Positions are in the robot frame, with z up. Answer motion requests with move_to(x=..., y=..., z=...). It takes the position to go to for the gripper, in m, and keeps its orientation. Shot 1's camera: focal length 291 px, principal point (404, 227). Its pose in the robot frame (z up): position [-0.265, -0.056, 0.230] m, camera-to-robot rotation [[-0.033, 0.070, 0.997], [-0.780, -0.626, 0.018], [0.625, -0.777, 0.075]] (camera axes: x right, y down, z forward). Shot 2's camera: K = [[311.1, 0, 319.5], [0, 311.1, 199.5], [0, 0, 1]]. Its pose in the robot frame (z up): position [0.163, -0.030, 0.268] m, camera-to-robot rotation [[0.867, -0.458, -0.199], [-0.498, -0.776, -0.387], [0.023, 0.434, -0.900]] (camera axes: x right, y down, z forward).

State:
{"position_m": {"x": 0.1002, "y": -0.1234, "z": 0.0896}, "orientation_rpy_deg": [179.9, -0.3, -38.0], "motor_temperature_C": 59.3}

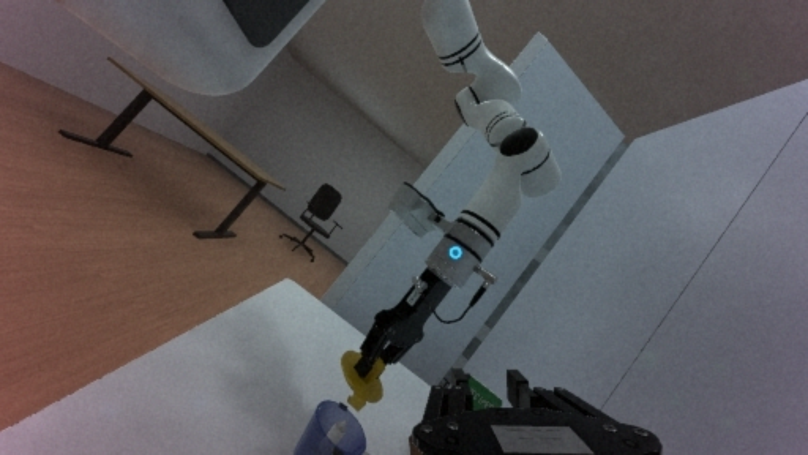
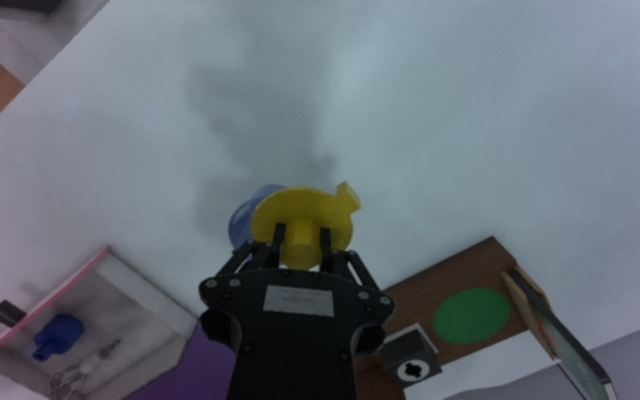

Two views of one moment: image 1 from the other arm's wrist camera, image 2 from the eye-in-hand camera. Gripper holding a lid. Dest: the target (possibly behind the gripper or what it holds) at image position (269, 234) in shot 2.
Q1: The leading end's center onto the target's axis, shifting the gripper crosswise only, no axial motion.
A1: move_to(x=0.0602, y=-0.1335, z=0.0896)
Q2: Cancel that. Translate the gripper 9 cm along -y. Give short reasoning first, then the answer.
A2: Now at {"x": 0.1002, "y": -0.1234, "z": 0.0896}
Move by {"x": 0.0000, "y": -0.0900, "z": 0.0000}
x: 0.1002 + 0.0000 = 0.1002
y: -0.1234 - 0.0900 = -0.2134
z: 0.0896 + 0.0000 = 0.0896
Answer: move_to(x=0.1002, y=-0.2134, z=0.0896)
